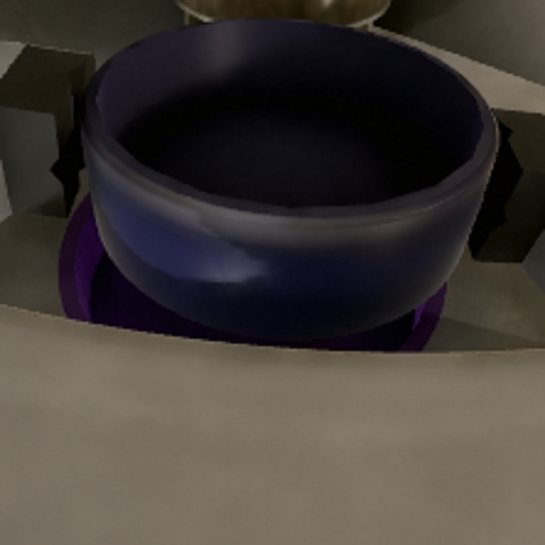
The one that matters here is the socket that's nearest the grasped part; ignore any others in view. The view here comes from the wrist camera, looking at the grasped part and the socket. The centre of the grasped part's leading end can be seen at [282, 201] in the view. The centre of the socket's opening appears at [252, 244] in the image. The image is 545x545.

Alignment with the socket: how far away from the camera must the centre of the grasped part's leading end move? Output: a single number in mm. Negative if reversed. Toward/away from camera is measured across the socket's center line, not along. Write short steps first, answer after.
Leading end at [282, 201], socket at [252, 244]
Gap along the axis ≈ 11.2 mm
Pushed straight in, it lands at [279, 248]
Its miss has a component of 3.2 px towards the camera
Scale that way ≈ 4.46 px/mm
Offset = 3.2 / 4.46 = 0.7 mm
Answer: 0.7
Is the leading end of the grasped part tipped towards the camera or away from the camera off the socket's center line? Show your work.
If it were straight, the grasped part would be seen about 45° from end-on
It's seen about 52° from end-on
Its tail end leans 52 - 45 = 7° away from the camera, so its leading end points towards the camera
Answer: towards
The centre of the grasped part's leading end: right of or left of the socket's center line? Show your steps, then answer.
Leading end at [282, 201], socket at [252, 244]
Gap along the axis ≈ 11.2 mm
Pushed straight in, it lands at [279, 248]
Its miss has a component of 26.5 px right
Scale that way ≈ 5.95 px/mm
Offset = 26.5 / 5.95 = 4.5 mm
Answer: right
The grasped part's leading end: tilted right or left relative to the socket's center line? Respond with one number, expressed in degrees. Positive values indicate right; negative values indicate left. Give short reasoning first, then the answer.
Leading end at [282, 201]
20 mm back along its center line: [292, 85]
If it were straight, that would be at [288, 93]
The difference has a component of 3.6 px right
At about 7.46 px/mm, that's 3.6 / 7.46 = 0.5 mm
Its tail end leans asin(0.5 / 20) = 1° that way, so its leading end points left
Answer: -1
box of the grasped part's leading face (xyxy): [100, 113, 459, 347]
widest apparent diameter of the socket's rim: 355 px
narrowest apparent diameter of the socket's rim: 272 px
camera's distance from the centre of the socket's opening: 9.4 cm
